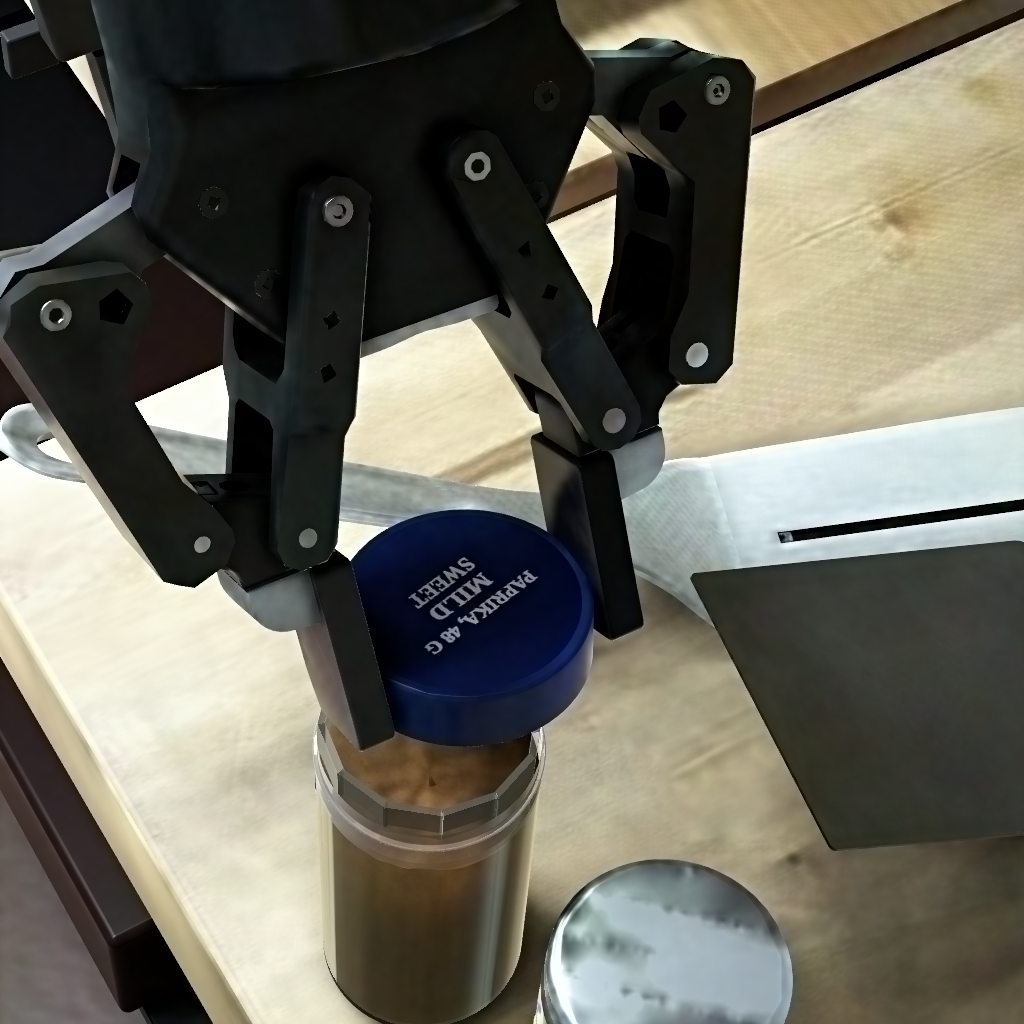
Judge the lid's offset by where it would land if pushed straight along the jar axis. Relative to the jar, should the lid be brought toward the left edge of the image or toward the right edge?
It should be brought toward the left edge.
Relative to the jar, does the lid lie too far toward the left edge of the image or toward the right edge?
It lies too far toward the right edge.
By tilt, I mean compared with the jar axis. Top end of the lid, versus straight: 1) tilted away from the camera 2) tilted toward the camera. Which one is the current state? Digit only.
1
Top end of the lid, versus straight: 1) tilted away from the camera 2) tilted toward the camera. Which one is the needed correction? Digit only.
2
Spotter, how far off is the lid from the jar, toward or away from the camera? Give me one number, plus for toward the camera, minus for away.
-11.4 mm
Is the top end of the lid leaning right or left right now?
Left
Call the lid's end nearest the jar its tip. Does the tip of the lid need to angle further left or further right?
Further left
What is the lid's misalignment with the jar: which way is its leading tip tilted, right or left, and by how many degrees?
Right, 3 degrees
